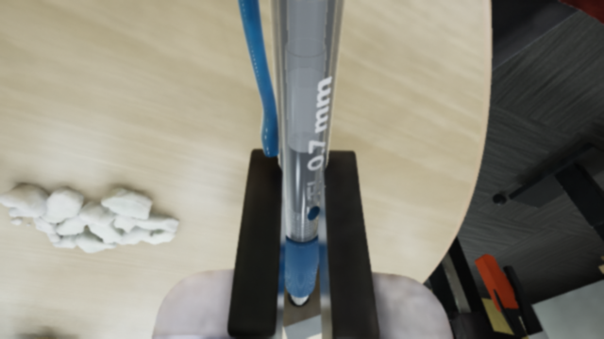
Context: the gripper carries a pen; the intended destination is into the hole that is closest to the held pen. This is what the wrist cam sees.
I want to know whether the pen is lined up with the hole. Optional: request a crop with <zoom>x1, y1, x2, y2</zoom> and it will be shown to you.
<zoom>260, 239, 360, 339</zoom>
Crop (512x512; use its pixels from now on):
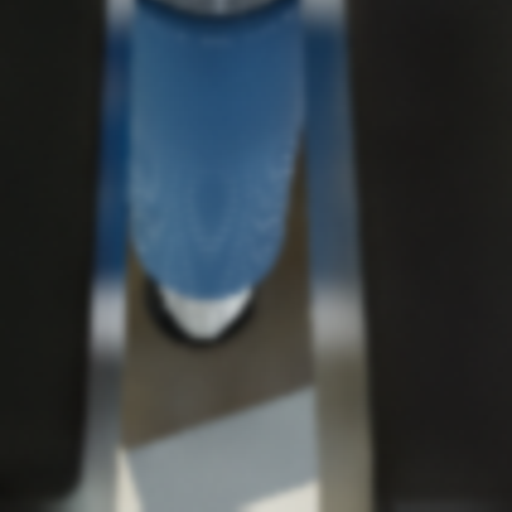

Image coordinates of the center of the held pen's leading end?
(204, 314)

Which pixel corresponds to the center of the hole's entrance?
(200, 286)

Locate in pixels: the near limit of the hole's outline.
(209, 345)

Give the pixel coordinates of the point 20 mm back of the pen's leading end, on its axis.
(204, 214)

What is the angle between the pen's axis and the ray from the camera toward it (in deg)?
19

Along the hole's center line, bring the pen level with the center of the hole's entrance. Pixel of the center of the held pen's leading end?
(206, 325)

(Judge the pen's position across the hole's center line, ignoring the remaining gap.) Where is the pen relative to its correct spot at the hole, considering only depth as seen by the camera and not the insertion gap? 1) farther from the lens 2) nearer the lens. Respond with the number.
2

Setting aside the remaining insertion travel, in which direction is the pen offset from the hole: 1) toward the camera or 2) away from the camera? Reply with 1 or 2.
1

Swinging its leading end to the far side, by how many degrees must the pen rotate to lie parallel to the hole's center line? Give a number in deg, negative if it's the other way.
-1
